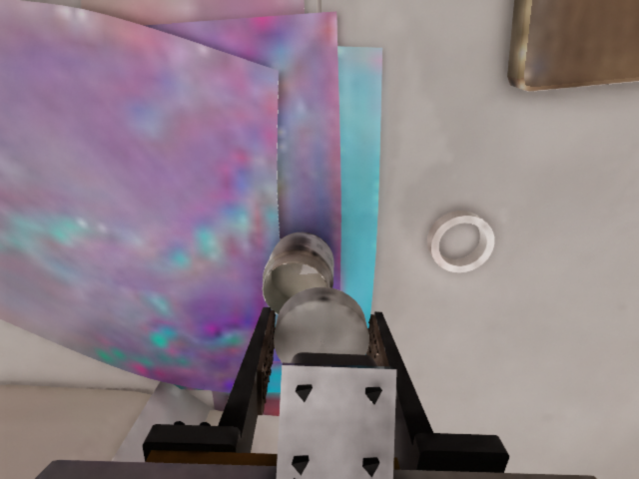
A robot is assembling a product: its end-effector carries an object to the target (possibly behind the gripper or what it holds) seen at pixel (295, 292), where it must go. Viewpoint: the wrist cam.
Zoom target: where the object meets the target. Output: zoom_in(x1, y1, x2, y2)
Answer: zoom_in(220, 190, 420, 390)
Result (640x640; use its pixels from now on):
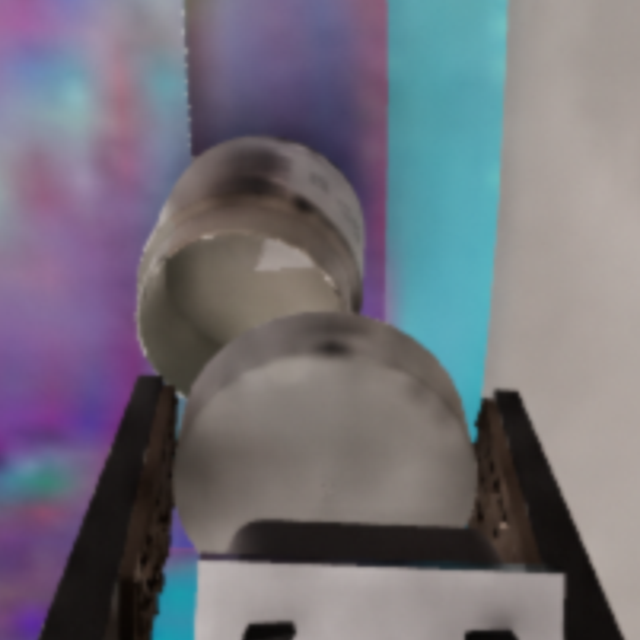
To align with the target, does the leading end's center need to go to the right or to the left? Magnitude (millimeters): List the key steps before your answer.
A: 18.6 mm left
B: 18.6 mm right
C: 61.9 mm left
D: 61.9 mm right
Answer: Leading end at (323, 435), target at (241, 327)
Gap along the axis ≈ 40.6 mm
Pushed straight on, it lands at (333, 319)
Its miss has a component of 88.9 px to the right
Scale that way ≈ 4.77 px/mm
Offset = 88.9 / 4.77 = 18.6 mm
Answer: A
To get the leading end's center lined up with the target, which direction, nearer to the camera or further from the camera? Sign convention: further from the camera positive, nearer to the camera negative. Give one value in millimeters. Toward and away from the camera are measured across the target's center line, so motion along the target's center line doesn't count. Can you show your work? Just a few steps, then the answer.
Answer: Leading end at (323, 435), target at (241, 327)
Gap along the axis ≈ 40.6 mm
Pushed straight on, it lands at (333, 319)
Its miss has a component of 21.3 px nearer to the camera
Scale that way ≈ 4.17 px/mm
Offset = 21.3 / 4.17 = 5.1 mm
Answer: +5.1
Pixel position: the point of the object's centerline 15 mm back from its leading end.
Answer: (325, 488)
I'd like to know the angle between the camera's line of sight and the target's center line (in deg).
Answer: 31°
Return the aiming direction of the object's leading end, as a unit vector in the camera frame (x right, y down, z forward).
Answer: [-0.01, -0.34, 0.94]
